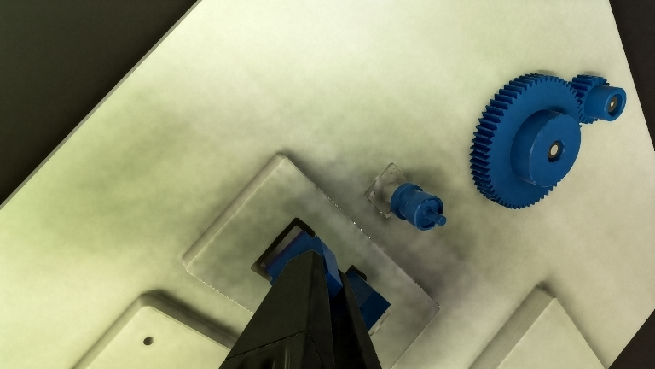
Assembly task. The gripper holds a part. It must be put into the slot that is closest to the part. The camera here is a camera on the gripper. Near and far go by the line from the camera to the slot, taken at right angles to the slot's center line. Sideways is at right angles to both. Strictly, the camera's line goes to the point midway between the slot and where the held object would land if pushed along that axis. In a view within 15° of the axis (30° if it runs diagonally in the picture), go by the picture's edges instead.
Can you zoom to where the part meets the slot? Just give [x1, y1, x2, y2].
[250, 200, 360, 310]
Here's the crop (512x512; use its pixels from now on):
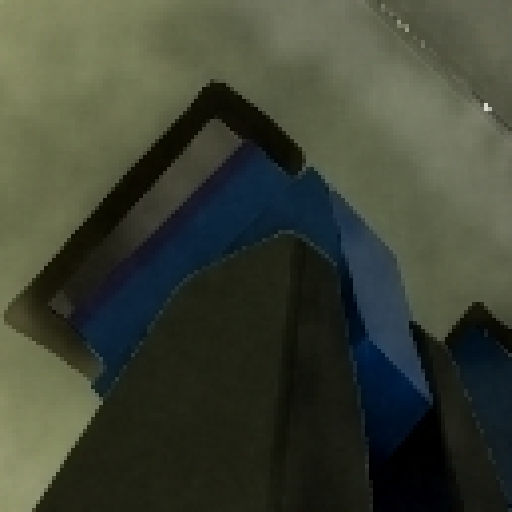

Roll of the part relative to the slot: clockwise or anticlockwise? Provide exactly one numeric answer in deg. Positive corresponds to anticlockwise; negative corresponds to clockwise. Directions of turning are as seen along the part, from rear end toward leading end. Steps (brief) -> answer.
Across its leading end, its midline runs from (93, 342) to (271, 163)
Matched to the slot, that would run from (100, 348) to (265, 157)
So it's rolled about 5° clockwise
=> -5

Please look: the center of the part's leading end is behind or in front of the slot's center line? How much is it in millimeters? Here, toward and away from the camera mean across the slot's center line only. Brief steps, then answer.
Leading end at (183, 252), slot at (160, 234)
Gap along the axis ≈ 7.2 mm
Pushed straight in, it lands at (146, 211)
Its miss has a component of 27.4 px toward the viewer
Scale that way ≈ 10.55 px/mm
Offset = 27.4 / 10.55 = 2.6 mm
=> in front, 2.6 mm

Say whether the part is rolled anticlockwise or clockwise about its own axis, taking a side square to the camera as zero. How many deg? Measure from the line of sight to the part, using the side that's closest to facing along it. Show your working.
Across its leading end, its midline runs from (93, 342) to (271, 163)
Square to the camera, that would run from (91, 341) to (273, 165)
So it's rolled about 2° anticlockwise
=> anticlockwise, 2°
